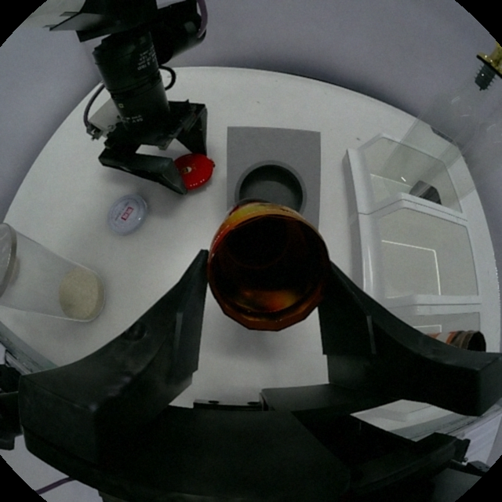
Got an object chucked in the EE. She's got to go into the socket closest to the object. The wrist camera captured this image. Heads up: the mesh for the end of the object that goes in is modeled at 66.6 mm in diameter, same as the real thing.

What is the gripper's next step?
Shift the object 19 mm right and 34 mm toward the top of the picture. Then push it straight in.
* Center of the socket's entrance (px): [271, 196]
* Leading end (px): [253, 228]
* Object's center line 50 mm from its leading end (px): [257, 238]
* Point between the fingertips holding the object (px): [267, 248]
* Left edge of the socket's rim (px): [238, 196]
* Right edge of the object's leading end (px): [282, 228]
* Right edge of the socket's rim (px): [302, 197]
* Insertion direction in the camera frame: [-0.06, -0.26, 0.96]
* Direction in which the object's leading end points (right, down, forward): [-0.05, -0.27, 0.96]
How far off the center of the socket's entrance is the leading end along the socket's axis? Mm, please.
Unclear from nearly end-on: roughly 0 to 16 mm. A look from the side would help.
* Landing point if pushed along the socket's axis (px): [253, 227]
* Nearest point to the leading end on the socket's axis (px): [271, 196]
